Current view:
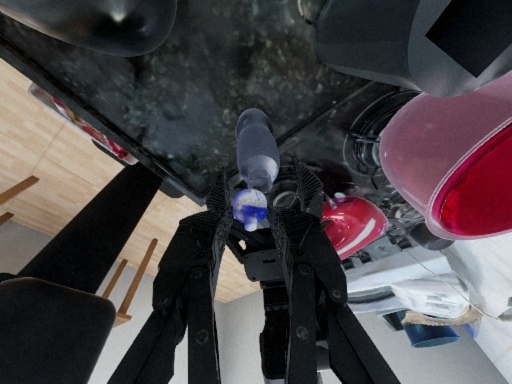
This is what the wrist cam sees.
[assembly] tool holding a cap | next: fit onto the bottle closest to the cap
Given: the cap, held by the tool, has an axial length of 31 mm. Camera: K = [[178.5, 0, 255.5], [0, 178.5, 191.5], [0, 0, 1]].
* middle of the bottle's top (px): [259, 185]
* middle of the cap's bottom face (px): [250, 201]
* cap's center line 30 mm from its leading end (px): [250, 226]
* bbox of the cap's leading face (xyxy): [233, 188, 266, 213]
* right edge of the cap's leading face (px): [266, 200]
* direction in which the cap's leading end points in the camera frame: [-0.04, -0.61, 0.79]
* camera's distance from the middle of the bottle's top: 17.6 cm
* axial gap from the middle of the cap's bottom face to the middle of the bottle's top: 18.3 mm
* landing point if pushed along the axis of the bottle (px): [249, 189]
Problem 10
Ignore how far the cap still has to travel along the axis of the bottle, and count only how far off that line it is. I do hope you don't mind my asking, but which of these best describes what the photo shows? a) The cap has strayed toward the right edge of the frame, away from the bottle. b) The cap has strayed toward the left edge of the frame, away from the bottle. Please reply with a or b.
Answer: b
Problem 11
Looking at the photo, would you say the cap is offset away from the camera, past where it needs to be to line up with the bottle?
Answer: Yes
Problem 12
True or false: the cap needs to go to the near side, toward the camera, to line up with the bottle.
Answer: True
